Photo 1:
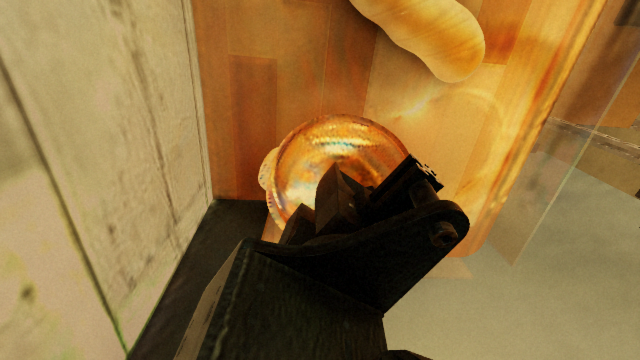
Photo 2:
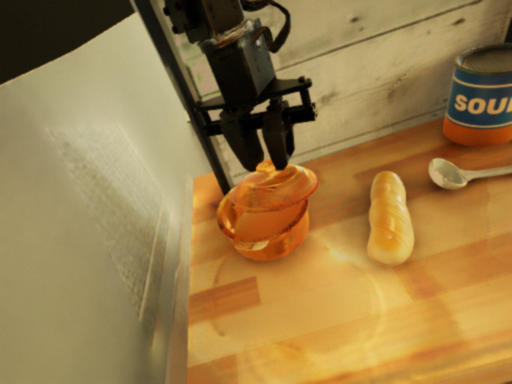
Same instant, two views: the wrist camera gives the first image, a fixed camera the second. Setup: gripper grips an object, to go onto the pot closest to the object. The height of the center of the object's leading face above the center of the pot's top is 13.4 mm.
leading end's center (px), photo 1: (340, 186)
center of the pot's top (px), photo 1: (335, 196)
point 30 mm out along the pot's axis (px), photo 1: (342, 225)
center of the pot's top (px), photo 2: (261, 204)
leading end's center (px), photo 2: (273, 188)
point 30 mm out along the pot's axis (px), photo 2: (252, 180)
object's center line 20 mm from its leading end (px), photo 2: (268, 168)
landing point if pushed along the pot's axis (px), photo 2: (276, 198)
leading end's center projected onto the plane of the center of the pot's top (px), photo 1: (337, 175)

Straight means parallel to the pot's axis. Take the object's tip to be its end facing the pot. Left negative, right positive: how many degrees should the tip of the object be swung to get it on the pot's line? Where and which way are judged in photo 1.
-12.3°

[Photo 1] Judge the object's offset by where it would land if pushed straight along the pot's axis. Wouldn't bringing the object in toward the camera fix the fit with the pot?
No

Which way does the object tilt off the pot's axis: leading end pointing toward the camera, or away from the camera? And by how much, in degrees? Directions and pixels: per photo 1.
away, 7.0°
